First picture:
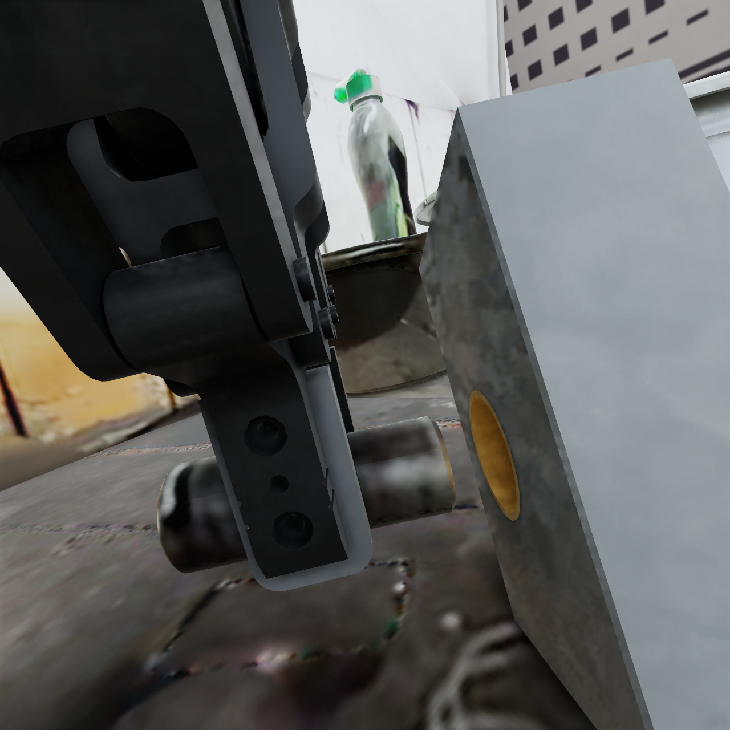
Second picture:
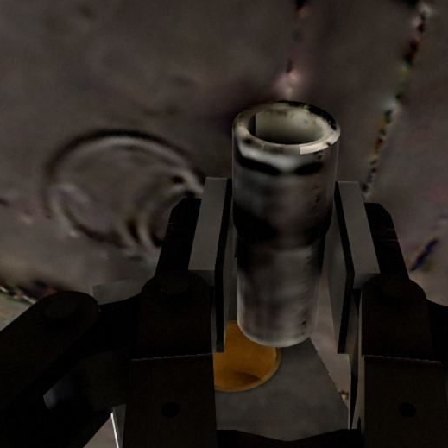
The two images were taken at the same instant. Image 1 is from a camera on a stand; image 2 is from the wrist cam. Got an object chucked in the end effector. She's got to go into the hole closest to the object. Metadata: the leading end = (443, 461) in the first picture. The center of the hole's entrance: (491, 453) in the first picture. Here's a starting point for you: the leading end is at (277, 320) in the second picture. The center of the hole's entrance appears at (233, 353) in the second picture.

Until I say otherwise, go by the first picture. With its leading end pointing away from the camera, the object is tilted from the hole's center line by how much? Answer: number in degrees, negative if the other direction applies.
0.5
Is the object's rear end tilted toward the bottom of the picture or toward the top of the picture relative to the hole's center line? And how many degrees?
1.4 deg up
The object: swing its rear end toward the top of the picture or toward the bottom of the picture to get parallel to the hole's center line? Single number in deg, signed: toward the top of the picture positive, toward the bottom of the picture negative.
-1.4
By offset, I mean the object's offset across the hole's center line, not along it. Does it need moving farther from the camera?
No.
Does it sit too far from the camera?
Yes.
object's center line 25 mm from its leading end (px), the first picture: (332, 485)
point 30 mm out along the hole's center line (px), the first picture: (339, 489)
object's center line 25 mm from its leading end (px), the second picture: (280, 246)
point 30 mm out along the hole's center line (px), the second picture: (233, 264)
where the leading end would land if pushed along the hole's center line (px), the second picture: (276, 341)
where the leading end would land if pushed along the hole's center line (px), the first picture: (477, 453)
